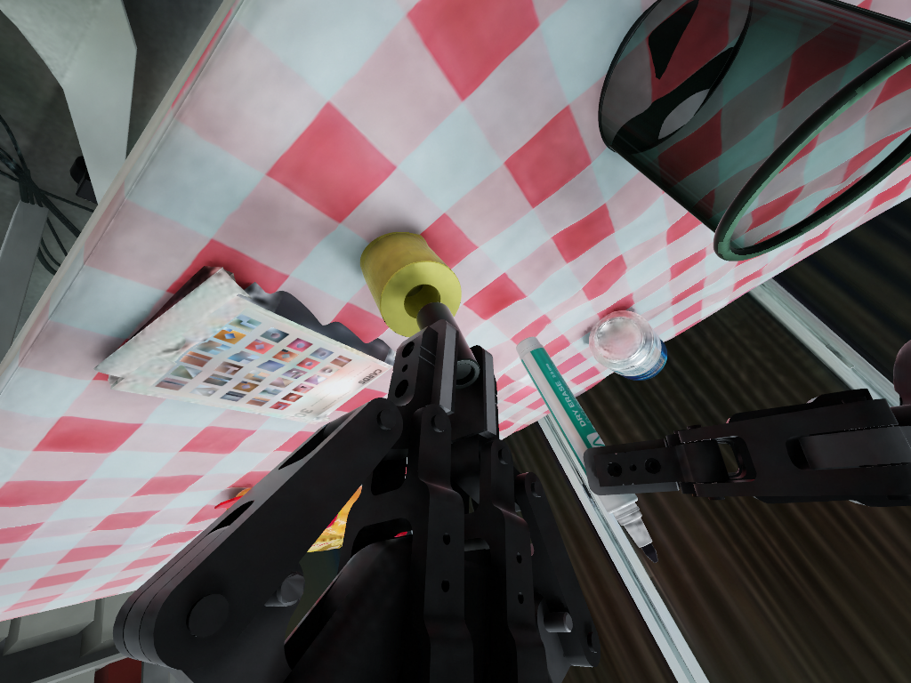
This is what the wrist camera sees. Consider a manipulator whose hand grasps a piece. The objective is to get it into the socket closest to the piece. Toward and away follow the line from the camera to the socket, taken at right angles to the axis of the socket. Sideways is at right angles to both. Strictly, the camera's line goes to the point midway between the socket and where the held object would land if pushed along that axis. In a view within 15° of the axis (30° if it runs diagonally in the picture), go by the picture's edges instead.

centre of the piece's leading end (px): (433,317)
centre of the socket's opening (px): (422,302)
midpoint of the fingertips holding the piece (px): (449,360)
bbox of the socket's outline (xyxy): [403, 284, 440, 318]
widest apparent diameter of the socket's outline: 38 px
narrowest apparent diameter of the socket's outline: 33 px
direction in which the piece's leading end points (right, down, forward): [-0.29, -0.53, 0.80]
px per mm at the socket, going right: 2.0
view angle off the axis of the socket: 32°
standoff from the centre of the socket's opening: 17.2 mm
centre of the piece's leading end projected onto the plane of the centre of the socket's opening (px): (422,301)
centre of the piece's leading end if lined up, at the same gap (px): (434,318)
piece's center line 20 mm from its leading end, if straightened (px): (449,340)
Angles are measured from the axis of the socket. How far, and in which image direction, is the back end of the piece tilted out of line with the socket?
4° to the left
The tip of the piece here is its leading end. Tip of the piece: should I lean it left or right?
Left.
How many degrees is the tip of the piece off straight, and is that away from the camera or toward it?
3°, away from the camera
